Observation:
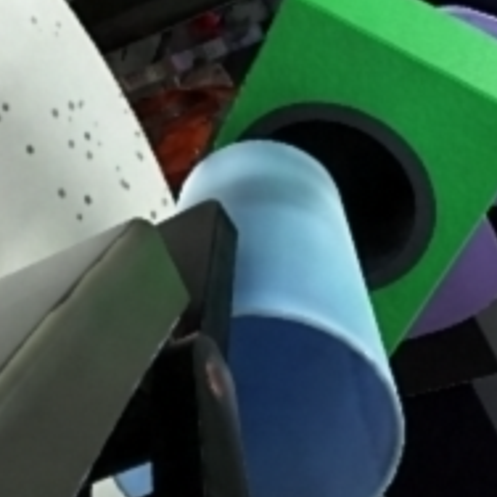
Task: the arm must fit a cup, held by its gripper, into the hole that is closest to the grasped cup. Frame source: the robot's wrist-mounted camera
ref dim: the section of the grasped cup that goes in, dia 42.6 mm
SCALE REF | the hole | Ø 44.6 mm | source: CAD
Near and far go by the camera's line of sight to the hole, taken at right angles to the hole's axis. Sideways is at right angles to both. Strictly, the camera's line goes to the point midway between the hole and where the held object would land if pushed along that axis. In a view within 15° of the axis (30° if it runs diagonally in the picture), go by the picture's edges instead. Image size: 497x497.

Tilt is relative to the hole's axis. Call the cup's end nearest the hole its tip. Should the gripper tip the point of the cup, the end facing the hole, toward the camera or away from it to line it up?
Toward the camera
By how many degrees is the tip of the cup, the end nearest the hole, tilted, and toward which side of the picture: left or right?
14° to the left
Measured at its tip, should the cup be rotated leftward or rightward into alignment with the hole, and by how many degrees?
Rightward, 14°
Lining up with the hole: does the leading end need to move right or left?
right
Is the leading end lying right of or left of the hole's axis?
left
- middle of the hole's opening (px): [325, 201]
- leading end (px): [260, 211]
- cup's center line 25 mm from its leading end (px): [257, 277]
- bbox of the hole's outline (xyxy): [240, 120, 416, 278]
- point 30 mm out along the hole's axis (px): [297, 273]
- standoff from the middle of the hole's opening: 15.0 mm
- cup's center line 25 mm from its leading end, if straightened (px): [227, 275]
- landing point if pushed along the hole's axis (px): [276, 179]
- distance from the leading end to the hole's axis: 13.4 mm
